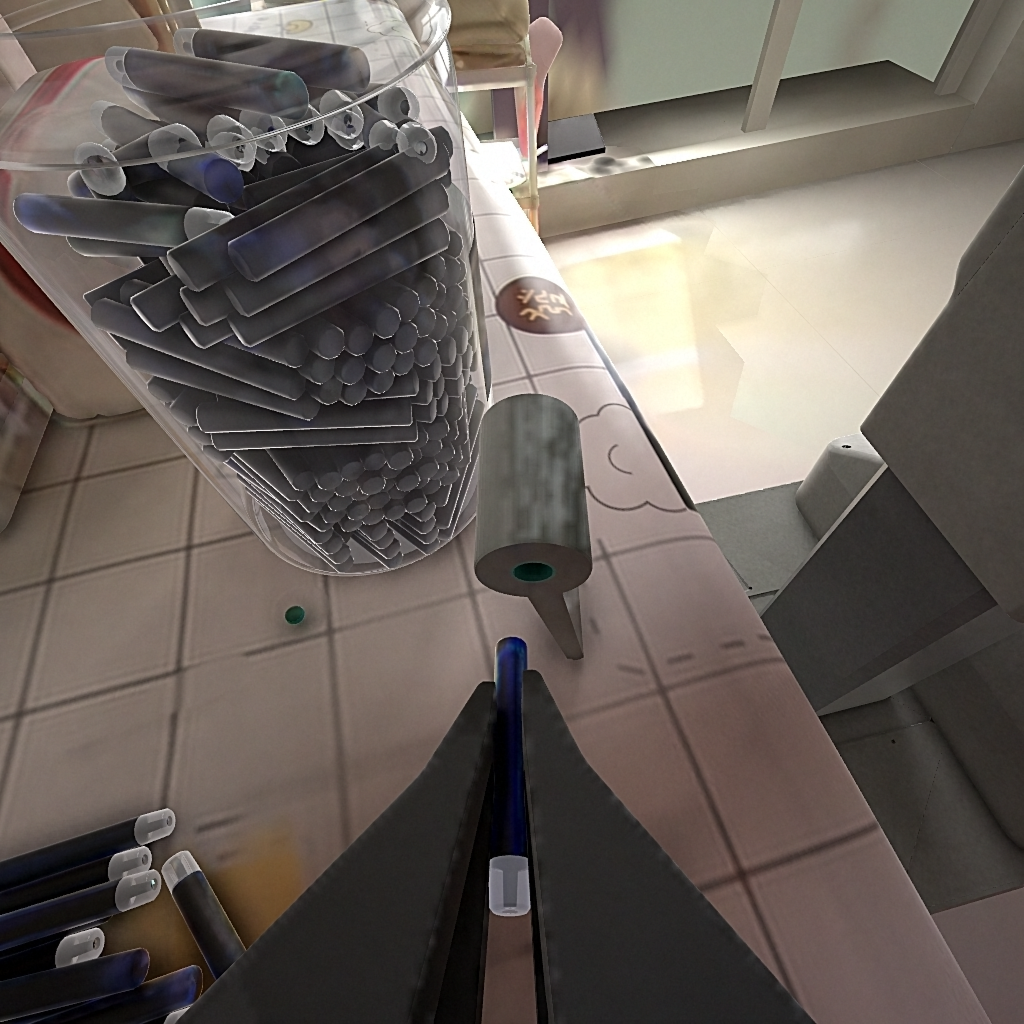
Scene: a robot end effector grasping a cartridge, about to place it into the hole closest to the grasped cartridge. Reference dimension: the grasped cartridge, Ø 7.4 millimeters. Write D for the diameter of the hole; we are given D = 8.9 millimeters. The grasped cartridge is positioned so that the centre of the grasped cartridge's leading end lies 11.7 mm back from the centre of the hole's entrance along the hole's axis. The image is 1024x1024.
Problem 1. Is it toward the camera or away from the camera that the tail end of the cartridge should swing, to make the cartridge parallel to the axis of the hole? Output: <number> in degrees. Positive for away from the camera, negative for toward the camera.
+14

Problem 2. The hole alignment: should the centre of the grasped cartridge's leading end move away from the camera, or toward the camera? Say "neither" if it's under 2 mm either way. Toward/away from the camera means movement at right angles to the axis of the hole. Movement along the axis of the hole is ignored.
toward

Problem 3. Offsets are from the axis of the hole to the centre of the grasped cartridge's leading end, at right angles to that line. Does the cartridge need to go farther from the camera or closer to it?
Closer to the camera, by 13.6 mm.

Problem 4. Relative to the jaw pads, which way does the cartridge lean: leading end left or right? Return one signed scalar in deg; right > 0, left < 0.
0
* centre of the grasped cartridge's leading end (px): (511, 644)
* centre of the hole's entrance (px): (533, 572)
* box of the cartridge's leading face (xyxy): [495, 634, 527, 653]
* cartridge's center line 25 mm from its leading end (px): (510, 751)
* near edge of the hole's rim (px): (533, 562)
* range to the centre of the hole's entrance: 12.1 cm
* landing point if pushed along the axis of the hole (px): (511, 598)
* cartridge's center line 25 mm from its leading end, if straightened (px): (511, 761)
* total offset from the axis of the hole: 14.6 mm
